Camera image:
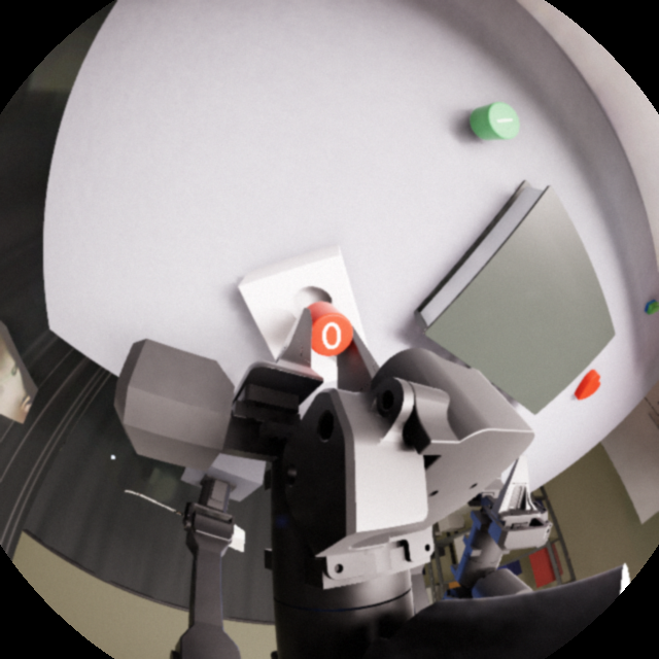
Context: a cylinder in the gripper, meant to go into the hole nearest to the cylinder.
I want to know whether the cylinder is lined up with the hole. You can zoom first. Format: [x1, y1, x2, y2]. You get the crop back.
[270, 250, 390, 370]
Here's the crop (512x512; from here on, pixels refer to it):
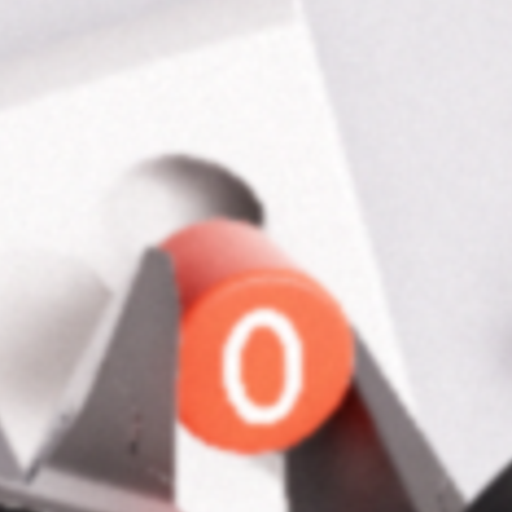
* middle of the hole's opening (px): (177, 239)
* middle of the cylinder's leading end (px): (211, 302)
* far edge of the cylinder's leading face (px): (209, 382)
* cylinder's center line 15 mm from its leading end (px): (237, 334)
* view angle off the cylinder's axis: 25°
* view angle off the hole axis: 29°
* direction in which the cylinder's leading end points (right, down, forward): [-0.29, -0.36, 0.89]
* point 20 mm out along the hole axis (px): (170, 300)
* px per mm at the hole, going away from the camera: 5.1
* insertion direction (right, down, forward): [0.00, -0.55, 0.84]
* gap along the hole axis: 13.8 mm
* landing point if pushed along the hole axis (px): (213, 260)
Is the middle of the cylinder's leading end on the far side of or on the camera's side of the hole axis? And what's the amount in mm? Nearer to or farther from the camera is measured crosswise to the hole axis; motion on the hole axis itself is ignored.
3.5 mm to the far side
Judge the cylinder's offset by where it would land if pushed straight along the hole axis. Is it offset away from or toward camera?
Away
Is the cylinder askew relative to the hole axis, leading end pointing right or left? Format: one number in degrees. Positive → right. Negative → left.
-16
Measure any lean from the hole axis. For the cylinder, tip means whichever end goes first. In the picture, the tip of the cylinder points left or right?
left
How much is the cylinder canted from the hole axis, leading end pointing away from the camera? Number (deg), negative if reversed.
13
